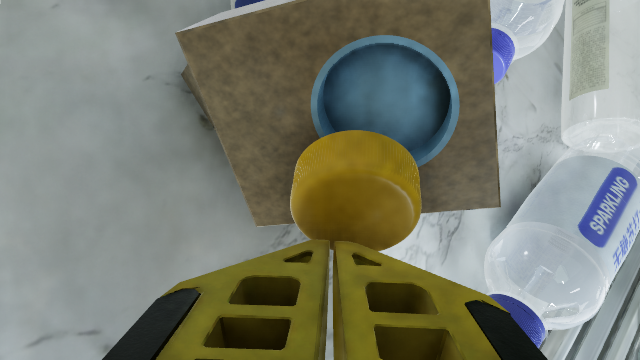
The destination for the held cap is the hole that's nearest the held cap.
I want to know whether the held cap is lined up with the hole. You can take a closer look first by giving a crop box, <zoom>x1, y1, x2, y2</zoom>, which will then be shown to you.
<zoom>280, 0, 600, 320</zoom>
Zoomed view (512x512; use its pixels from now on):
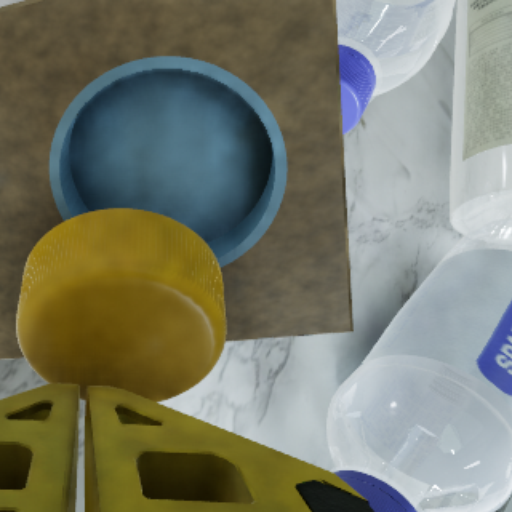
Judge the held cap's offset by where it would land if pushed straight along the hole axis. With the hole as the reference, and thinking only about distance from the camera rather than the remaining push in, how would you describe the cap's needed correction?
Closer to the camera
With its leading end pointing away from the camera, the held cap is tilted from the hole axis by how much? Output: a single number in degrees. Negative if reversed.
-9
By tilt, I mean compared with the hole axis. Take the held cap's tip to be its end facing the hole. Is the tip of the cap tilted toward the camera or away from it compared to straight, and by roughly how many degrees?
Toward the camera, 9°
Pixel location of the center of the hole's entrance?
[163, 178]
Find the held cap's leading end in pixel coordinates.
[121, 288]
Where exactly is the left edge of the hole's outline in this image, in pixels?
[60, 154]
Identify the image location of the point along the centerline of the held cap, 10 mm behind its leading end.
[119, 335]
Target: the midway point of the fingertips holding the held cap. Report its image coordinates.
[83, 398]
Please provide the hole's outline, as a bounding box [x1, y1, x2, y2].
[59, 68, 274, 269]
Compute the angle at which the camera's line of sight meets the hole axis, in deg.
23 degrees
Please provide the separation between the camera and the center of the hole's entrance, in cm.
10.1 cm
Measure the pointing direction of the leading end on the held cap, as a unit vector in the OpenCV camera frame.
[0.09, -0.67, 0.74]
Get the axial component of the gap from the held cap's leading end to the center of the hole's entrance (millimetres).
10 mm
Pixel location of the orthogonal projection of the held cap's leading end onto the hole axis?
[157, 205]
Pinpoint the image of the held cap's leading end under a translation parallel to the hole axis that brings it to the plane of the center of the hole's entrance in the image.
[129, 256]
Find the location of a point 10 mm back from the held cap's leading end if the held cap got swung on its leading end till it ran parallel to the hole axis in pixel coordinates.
[111, 325]
